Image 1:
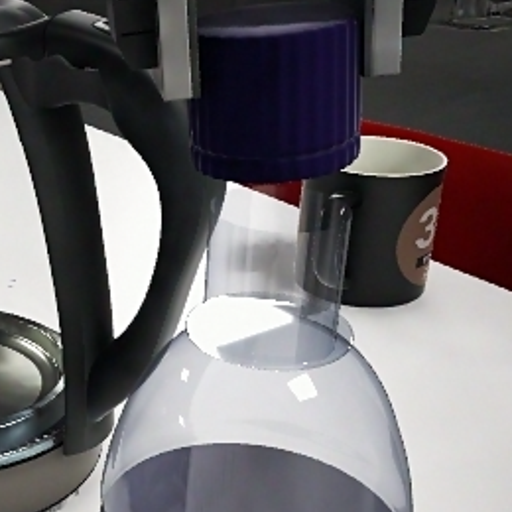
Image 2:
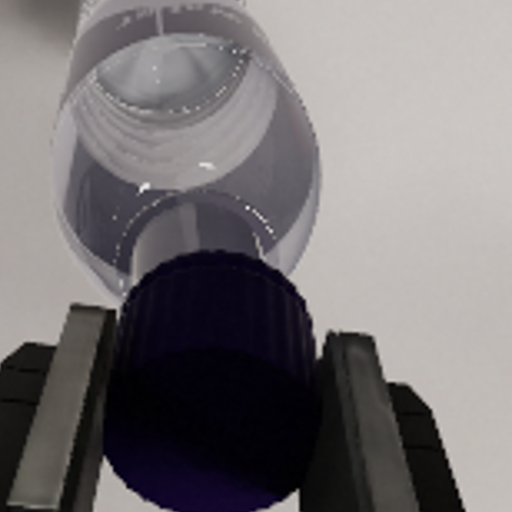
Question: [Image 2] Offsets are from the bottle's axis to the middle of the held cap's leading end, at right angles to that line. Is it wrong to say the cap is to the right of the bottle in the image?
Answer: No
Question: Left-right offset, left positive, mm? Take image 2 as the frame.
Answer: -1.1 mm
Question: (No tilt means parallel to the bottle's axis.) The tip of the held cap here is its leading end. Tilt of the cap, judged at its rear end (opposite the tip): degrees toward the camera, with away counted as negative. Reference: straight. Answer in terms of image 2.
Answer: 2°
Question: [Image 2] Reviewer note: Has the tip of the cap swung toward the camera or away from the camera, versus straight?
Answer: The tip has swung 2° away from the camera.
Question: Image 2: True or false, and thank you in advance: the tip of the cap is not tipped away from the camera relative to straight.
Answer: False
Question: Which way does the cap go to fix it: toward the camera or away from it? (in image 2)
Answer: Away from the camera, 5.9 mm.
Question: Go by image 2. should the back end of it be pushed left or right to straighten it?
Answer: right
